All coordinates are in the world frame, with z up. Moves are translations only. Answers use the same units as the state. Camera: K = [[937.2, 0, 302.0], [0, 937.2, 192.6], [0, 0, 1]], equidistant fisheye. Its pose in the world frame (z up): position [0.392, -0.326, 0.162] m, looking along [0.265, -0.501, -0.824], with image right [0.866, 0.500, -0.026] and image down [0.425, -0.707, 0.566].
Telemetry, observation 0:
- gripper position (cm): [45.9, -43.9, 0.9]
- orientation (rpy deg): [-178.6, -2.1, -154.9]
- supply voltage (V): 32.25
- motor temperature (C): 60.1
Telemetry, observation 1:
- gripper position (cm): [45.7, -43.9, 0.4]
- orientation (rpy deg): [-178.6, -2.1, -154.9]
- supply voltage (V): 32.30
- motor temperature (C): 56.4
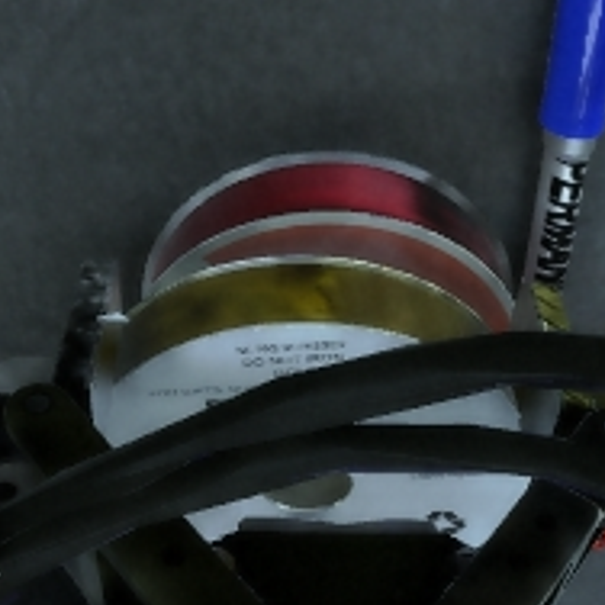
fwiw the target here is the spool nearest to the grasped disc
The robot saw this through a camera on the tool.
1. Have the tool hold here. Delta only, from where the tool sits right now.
[0.0, 0.0, 0.0]
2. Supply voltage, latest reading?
32.30 V
